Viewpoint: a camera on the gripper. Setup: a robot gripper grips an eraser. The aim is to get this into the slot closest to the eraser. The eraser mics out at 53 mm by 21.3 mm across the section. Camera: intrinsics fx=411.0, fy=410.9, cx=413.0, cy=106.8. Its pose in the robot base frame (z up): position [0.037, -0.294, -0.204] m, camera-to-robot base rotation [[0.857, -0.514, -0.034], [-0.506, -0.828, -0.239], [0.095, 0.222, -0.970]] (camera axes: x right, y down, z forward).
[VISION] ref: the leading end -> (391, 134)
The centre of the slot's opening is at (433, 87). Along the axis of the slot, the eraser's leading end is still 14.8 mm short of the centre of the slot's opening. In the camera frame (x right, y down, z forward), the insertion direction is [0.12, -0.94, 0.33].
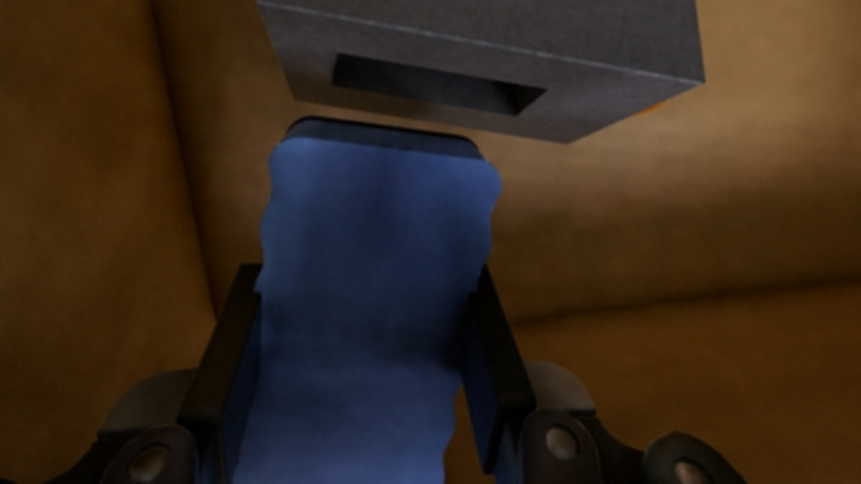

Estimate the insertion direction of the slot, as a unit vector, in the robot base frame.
[0.57, 0.64, -0.52]
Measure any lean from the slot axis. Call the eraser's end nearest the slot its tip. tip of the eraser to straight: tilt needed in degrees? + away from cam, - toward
+28°
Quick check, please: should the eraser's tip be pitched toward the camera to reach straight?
No
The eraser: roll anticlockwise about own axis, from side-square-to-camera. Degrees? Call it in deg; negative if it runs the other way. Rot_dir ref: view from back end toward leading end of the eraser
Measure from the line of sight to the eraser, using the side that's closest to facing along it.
-5
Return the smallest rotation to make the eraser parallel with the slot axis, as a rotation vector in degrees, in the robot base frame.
[-21, 18, -2]
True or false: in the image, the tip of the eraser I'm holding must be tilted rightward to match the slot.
False
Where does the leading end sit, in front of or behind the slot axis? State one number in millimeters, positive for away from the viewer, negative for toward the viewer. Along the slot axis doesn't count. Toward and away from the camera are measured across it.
-3.4
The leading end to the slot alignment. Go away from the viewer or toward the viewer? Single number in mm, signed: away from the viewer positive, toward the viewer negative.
3.4
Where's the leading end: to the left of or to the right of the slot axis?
left
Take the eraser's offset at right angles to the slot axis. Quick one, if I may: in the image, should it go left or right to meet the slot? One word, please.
right
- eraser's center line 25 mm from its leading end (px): (376, 231)
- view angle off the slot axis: 68°
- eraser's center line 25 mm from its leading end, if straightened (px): (375, 243)
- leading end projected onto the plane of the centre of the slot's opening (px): (399, 78)
